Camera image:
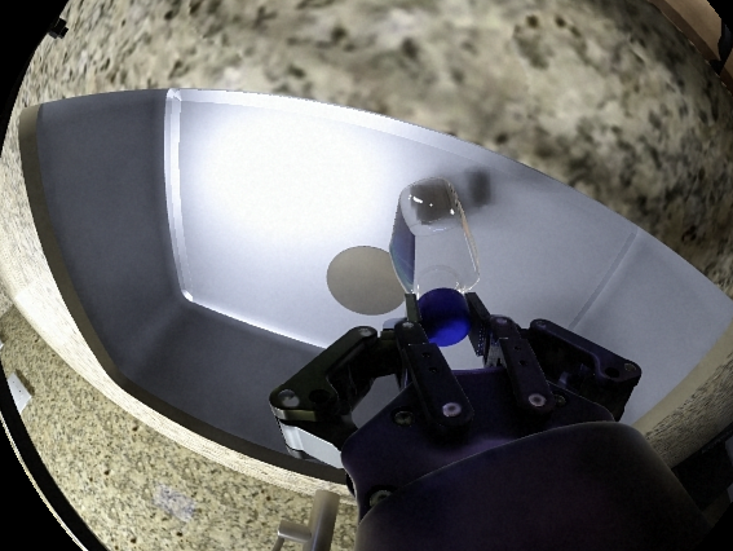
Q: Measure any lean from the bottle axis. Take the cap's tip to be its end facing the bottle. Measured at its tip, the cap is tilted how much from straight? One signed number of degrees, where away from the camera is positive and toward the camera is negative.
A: -4.4°
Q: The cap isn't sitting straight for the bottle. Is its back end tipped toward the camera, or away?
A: Away
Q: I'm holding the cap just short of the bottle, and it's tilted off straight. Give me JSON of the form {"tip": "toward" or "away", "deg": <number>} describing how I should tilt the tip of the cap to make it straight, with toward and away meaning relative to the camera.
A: {"tip": "away", "deg": 4.4}
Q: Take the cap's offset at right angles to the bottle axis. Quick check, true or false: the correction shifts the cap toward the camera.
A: True
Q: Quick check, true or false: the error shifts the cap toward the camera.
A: False
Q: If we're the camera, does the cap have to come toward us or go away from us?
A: toward us
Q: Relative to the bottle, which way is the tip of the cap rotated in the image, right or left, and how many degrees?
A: Left, 5.0 degrees
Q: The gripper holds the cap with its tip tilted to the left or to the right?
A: The tip is tilted to the left.
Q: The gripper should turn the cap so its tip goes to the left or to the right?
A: So the tip goes to the right.
